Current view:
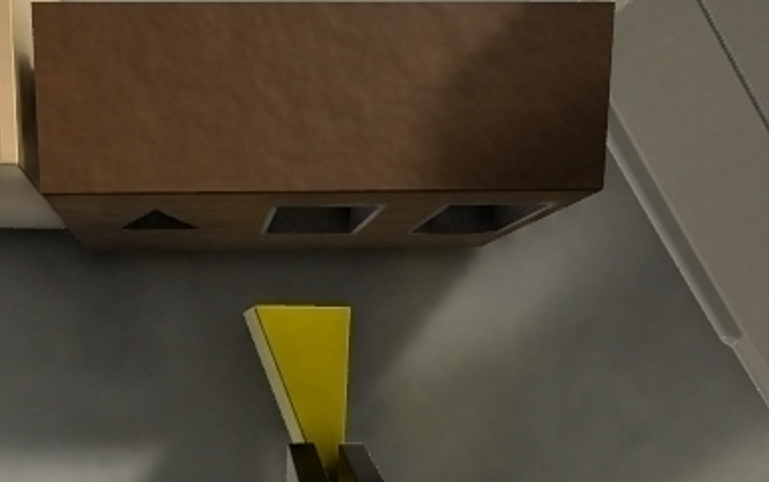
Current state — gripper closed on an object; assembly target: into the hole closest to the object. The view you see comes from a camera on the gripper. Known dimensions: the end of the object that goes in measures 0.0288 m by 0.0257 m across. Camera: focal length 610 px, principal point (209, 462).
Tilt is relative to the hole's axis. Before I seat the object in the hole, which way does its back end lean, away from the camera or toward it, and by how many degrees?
Away from the camera, by 2.5 degrees.

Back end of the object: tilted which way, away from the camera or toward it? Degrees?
Away from the camera, 2.5°

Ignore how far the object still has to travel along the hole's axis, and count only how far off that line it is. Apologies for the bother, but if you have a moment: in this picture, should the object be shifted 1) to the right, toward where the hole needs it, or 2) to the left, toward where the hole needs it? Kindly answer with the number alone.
1

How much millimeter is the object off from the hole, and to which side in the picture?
6.8 mm to the left

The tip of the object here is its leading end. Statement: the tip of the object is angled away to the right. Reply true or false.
true

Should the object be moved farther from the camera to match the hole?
Yes
